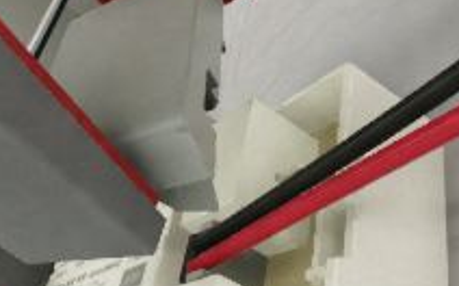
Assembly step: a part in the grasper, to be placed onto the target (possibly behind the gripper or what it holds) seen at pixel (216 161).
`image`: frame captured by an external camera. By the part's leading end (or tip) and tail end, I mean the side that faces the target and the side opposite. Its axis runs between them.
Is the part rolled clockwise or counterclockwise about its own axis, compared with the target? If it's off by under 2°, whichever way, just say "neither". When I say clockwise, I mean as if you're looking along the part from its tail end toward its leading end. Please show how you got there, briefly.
Across its leading end, its midline runs from (103, 158) to (225, 120)
Matched to the target, that would run from (106, 149) to (223, 130)
So it's rolled about 11° counterclockwise
Answer: counterclockwise
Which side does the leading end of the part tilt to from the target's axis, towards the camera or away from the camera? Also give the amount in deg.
away, 19°
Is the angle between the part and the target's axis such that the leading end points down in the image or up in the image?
down
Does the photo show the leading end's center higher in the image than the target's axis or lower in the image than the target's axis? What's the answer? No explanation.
lower
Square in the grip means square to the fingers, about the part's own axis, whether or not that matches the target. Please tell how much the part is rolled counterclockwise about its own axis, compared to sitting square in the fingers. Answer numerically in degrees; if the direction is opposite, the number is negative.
12
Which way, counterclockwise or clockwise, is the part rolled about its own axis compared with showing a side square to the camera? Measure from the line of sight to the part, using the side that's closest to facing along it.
clockwise
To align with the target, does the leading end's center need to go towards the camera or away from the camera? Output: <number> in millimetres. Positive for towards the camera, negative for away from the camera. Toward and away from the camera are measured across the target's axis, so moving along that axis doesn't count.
2.8
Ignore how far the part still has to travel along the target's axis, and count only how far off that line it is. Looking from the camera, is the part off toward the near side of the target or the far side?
Far side
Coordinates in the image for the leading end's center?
(159, 141)
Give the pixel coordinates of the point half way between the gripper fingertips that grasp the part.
(141, 98)
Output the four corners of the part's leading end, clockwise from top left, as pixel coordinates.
(119, 93), (228, 50), (222, 214), (81, 243)
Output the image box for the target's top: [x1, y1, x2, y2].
[178, 94, 255, 226]
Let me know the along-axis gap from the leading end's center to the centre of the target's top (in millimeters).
8.8 mm
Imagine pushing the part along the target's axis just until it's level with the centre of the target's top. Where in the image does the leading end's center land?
(203, 167)
